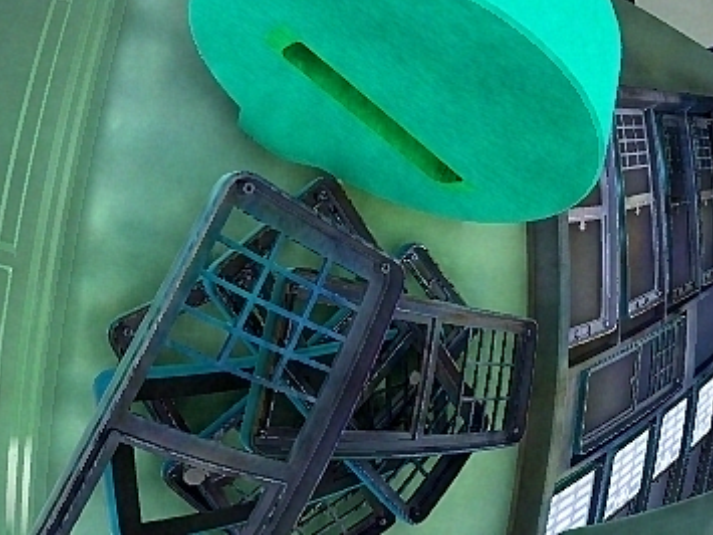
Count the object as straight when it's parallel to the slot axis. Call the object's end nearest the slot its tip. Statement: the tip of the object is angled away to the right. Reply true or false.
false
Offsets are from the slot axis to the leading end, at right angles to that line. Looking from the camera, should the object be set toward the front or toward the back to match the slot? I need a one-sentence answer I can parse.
It should be set toward the front.
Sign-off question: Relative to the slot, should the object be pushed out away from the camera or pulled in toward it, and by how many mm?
In toward the camera, 5.2 mm
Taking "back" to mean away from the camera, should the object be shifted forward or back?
forward
